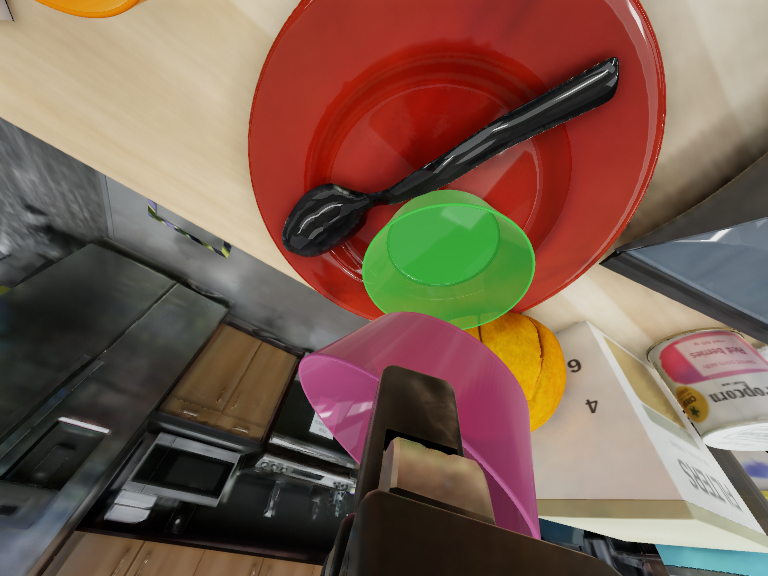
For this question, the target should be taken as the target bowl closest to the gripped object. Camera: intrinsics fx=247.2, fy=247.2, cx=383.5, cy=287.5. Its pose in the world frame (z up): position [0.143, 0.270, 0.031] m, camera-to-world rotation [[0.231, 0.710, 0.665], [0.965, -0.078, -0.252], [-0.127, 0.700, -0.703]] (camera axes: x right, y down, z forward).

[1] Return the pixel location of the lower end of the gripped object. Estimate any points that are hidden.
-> (435, 377)

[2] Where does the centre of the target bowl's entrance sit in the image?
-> (442, 281)

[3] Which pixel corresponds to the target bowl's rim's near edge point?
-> (441, 206)

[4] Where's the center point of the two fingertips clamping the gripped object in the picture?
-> (414, 385)

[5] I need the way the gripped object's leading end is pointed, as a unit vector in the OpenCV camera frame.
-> [0.57, -0.51, 0.64]

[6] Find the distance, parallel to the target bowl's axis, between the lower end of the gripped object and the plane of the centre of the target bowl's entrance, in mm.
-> 67 mm

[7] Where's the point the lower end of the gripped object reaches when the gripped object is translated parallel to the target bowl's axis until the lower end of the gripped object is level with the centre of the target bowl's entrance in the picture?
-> (434, 294)

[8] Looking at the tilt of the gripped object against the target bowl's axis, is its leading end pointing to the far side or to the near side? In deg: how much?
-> far side, 11 degrees

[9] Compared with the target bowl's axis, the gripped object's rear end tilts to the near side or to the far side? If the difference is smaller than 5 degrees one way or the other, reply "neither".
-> near side

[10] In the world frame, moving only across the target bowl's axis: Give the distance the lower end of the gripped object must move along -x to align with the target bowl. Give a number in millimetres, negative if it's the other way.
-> 13

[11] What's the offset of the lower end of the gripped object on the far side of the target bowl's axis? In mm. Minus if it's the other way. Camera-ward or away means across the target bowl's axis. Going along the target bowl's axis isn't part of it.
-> 14

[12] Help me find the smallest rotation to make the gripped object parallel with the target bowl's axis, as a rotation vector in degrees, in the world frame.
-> [-26, 12, 0]

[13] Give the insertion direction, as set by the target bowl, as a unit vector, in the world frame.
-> [0.00, 0.00, -1.00]

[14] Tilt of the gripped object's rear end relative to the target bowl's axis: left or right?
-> left

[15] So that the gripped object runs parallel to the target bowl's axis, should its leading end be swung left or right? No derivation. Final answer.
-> left
